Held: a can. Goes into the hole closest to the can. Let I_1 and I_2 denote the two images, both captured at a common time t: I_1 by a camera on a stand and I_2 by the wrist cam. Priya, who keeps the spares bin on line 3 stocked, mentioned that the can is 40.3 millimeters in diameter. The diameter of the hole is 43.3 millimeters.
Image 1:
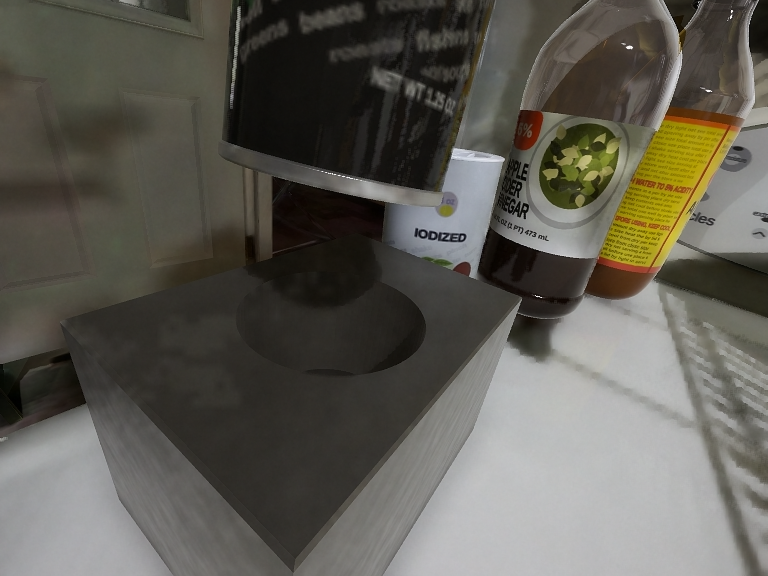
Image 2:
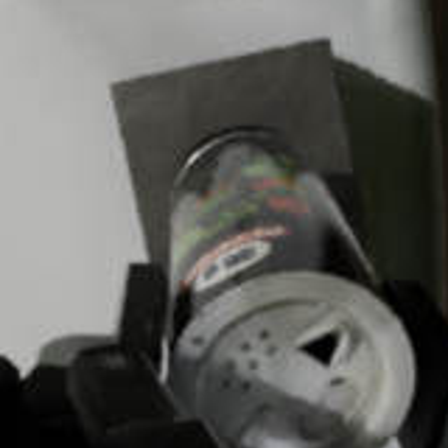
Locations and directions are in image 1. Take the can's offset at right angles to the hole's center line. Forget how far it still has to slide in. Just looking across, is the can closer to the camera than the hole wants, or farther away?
closer
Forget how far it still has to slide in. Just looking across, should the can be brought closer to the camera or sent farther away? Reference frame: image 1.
farther away
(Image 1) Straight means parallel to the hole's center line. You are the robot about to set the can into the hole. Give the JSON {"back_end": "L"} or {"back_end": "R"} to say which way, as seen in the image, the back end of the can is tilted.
{"back_end": "R"}
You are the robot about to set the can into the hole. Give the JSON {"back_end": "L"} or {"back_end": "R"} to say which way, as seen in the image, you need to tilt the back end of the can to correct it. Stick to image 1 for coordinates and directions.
{"back_end": "L"}
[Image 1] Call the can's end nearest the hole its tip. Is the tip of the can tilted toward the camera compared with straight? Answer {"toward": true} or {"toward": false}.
{"toward": true}
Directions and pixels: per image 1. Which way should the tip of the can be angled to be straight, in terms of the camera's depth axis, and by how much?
Away from the camera, 7°
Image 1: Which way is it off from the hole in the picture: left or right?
Left
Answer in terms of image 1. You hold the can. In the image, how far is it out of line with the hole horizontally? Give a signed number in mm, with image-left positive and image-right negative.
+2.3 mm
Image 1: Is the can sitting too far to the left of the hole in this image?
Yes
